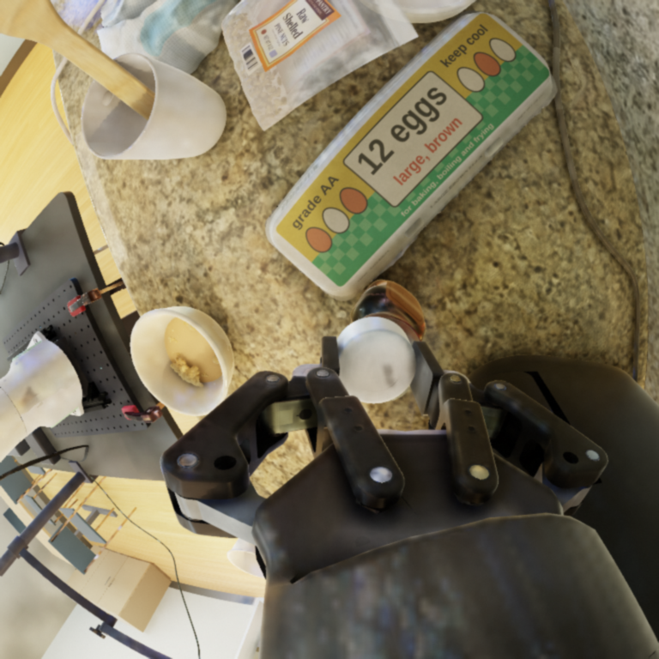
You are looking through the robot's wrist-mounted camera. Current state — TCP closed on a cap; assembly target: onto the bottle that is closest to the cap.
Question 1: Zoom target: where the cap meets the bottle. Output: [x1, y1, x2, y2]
[230, 250, 450, 470]
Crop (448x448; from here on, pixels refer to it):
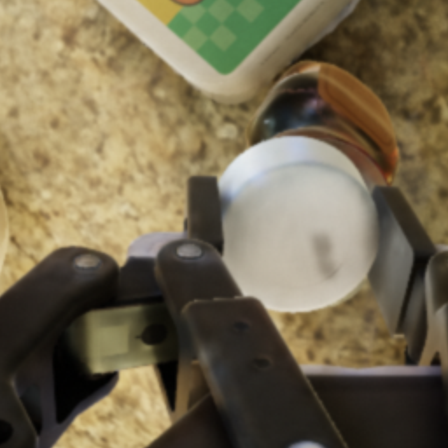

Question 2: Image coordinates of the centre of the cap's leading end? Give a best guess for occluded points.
[290, 212]

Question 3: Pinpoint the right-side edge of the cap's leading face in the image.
[366, 216]

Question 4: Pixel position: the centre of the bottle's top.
[311, 260]

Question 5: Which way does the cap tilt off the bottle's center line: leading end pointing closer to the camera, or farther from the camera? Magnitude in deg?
7° farther

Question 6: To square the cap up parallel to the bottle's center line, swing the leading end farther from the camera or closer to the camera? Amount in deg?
7° closer

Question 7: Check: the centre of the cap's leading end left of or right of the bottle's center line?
left

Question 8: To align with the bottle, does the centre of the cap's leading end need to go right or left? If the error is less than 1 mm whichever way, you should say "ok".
right

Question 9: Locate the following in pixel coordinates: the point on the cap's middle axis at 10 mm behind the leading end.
[295, 226]

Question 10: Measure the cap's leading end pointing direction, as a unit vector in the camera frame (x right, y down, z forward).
[0.00, -0.29, 0.96]

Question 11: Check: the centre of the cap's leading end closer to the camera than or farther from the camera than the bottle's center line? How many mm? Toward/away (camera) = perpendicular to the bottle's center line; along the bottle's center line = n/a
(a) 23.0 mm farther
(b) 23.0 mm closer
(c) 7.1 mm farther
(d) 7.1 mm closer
b

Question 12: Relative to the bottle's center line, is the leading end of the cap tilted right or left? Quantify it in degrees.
10° left

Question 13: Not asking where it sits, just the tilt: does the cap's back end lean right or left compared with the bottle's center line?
right

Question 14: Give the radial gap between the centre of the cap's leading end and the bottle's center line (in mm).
24.2
